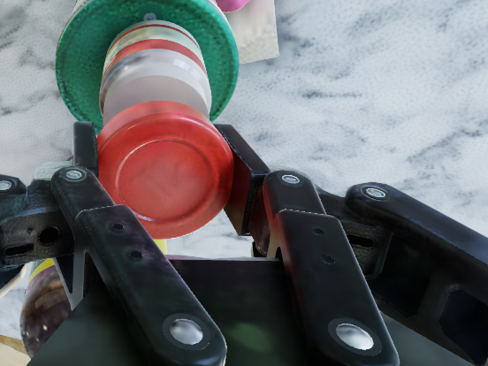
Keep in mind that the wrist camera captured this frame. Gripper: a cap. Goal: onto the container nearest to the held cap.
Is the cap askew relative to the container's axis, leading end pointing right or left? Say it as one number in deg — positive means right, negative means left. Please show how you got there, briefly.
Leading end at (156, 161)
10 mm back along its center line: (161, 176)
If it were straight, that would be at (157, 180)
The difference has a component of 4.8 px right
At about 3.26 px/mm, that's 4.8 / 3.26 = 1.5 mm
Its rear end leans asin(1.5 / 10) = 9° that way, so its leading end points left
Final answer: -9
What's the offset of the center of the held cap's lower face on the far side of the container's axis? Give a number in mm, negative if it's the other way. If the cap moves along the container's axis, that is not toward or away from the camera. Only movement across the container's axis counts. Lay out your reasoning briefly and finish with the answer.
Leading end at (156, 161), container at (154, 121)
Gap along the axis ≈ 25.8 mm
Pushed straight on, it lands at (154, 121)
Its miss has a component of 0.7 px towards the camera
Scale that way ≈ 2.24 px/mm
Offset = 0.7 / 2.24 = 0.3 mm
Final answer: -0.3
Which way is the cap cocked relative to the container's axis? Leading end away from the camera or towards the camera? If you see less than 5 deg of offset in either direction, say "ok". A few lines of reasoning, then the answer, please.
Leading end at (156, 161)
10 mm back along its center line: (161, 176)
If it were straight, that would be at (157, 180)
The difference has a component of 3.7 px towards the camera
At about 2.52 px/mm, that's 3.7 / 2.52 = 1.5 mm
Its rear end leans asin(1.5 / 10) = 9° that way, so its leading end points away from the camera
Final answer: Away
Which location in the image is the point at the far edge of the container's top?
(156, 164)
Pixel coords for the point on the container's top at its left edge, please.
(102, 123)
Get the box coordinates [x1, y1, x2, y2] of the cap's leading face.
[90, 100, 223, 217]
